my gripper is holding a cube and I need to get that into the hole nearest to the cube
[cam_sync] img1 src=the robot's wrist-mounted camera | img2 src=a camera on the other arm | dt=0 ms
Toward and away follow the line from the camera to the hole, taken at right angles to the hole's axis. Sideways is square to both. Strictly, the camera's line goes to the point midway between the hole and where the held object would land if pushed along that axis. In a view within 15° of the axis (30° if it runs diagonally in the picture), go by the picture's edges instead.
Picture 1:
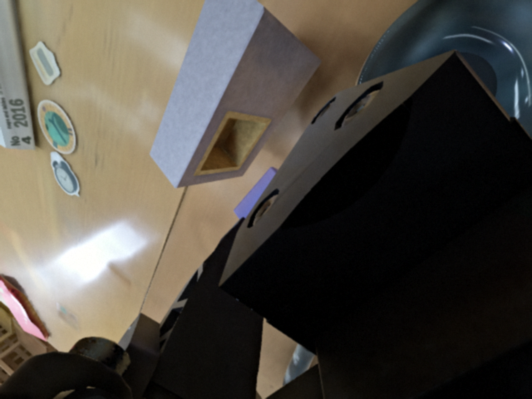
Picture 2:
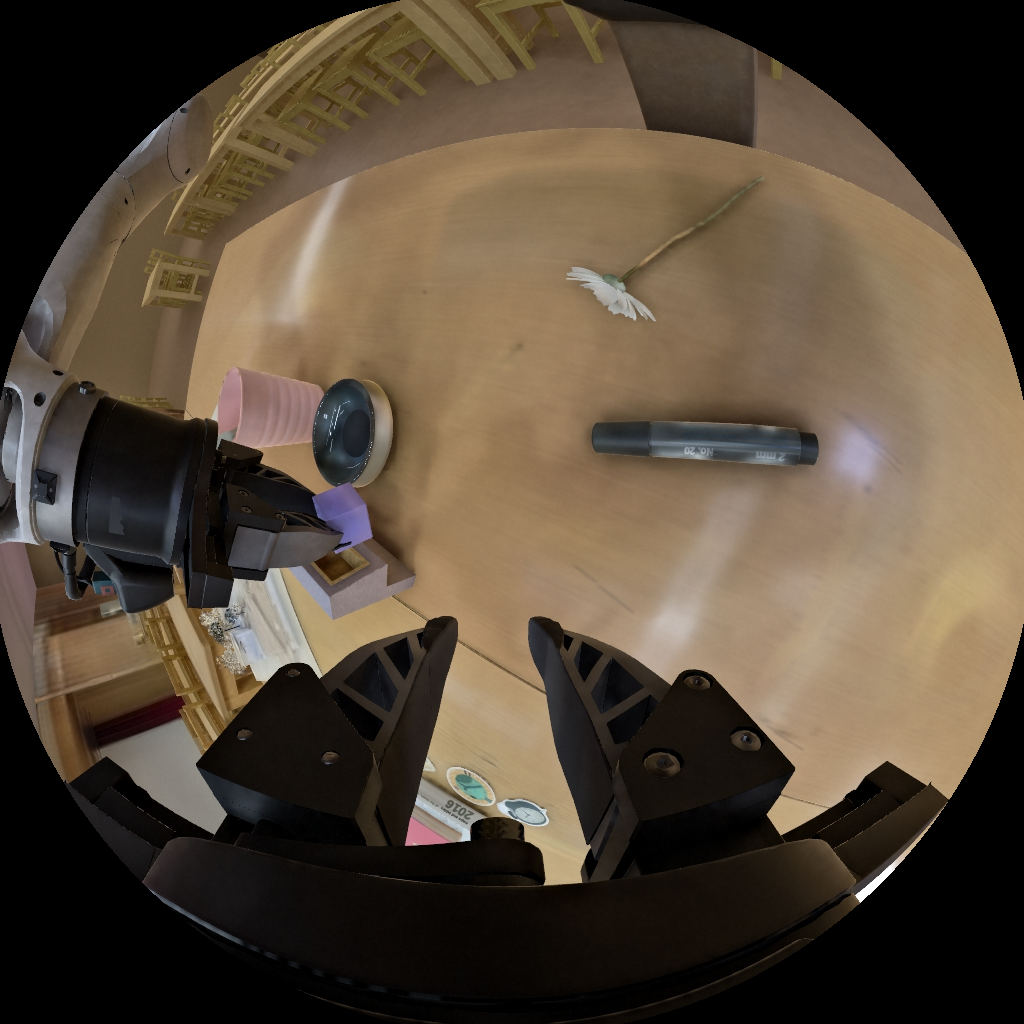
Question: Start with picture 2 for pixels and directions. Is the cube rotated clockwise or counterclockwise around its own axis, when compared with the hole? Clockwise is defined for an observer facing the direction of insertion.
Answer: clockwise
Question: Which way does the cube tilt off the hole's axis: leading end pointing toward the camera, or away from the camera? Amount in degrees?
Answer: away, 2.5 deg
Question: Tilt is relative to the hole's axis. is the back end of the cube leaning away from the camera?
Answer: no
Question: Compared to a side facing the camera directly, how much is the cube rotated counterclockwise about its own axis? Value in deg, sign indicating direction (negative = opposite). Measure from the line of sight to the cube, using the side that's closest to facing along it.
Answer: 12.4
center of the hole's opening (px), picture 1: (234, 146)
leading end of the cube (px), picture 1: (265, 192)
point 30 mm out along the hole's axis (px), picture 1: (271, 187)
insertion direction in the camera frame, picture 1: [-0.64, -0.73, 0.25]
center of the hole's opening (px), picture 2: (336, 559)
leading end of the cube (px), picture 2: (346, 533)
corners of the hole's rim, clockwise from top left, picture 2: (308, 556), (340, 540), (364, 563), (332, 581)
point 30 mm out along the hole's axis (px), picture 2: (334, 527)
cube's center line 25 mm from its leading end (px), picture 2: (339, 504)
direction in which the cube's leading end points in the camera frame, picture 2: [-0.11, 0.76, 0.64]
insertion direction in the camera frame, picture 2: [-0.26, 0.81, 0.53]
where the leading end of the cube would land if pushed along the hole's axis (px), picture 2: (347, 562)
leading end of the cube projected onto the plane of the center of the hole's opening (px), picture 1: (234, 156)
